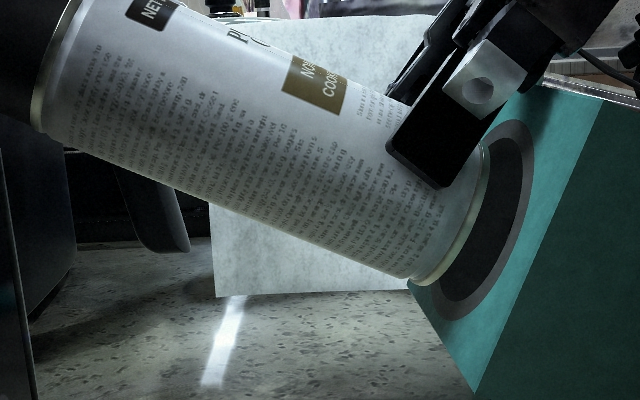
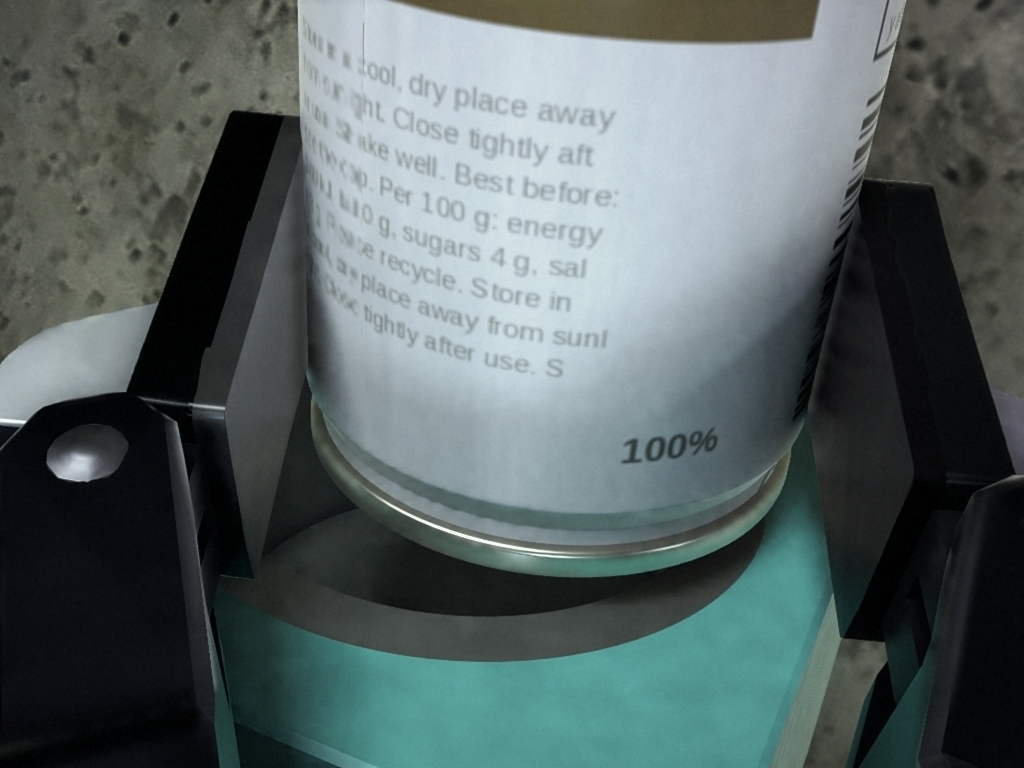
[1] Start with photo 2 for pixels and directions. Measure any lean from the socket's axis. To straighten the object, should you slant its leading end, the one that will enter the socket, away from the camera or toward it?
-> toward
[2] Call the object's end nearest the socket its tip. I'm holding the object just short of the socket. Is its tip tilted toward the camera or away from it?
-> Away from the camera.
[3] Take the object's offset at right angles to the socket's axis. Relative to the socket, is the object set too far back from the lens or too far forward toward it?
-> Too far forward toward the lens, 1.0 mm.
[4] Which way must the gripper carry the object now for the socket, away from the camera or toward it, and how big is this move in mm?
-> Away from the camera, 1.0 mm.
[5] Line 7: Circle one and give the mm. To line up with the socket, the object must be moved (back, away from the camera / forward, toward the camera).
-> Back, away from the camera, 1.0 mm
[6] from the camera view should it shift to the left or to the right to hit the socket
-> to the left
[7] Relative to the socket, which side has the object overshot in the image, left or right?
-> Right
